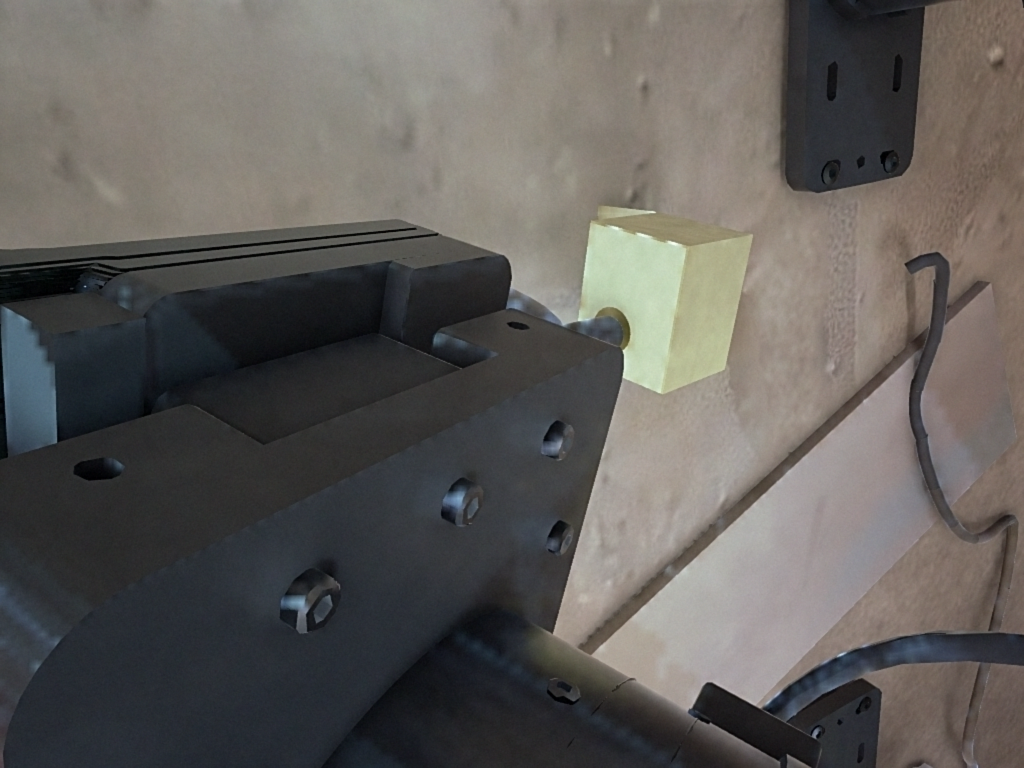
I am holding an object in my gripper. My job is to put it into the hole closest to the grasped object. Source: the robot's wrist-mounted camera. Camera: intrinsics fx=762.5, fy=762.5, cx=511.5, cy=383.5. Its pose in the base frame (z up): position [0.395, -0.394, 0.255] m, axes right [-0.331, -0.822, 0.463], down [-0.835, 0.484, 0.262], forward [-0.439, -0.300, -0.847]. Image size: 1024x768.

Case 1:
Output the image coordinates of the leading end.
(608, 333)
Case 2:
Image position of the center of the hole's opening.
(611, 330)
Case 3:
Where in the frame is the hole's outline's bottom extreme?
(617, 353)
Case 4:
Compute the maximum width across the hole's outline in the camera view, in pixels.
47 px
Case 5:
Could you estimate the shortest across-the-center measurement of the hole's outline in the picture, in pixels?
37 px
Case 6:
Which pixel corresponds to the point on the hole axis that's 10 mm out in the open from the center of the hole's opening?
(591, 335)
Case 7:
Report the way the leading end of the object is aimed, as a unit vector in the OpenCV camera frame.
[0.59, -0.22, 0.78]
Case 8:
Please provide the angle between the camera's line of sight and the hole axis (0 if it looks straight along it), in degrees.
40°
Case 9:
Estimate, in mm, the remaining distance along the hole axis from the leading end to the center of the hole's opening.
1.5 mm
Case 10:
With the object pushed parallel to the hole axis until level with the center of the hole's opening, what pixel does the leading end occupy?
(611, 332)
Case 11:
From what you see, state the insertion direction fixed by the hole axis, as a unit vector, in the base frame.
[-0.34, -0.89, -0.29]
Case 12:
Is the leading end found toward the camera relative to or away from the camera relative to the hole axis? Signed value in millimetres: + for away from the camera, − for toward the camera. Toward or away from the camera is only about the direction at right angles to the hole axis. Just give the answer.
0.3
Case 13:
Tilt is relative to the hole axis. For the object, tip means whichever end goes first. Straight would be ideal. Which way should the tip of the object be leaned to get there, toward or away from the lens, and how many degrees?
Toward the lens, 9°
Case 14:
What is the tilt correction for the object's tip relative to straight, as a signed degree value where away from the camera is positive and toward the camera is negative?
-9°
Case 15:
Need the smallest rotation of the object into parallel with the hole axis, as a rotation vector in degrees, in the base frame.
[-9, 3, 2]
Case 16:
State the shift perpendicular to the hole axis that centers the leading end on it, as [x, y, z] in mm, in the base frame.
[0.7, -0.3, 0.0]
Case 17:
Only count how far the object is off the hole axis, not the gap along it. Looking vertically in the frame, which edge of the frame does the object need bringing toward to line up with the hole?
The top edge
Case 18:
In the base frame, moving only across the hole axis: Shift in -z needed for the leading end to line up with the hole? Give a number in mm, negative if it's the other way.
0.0
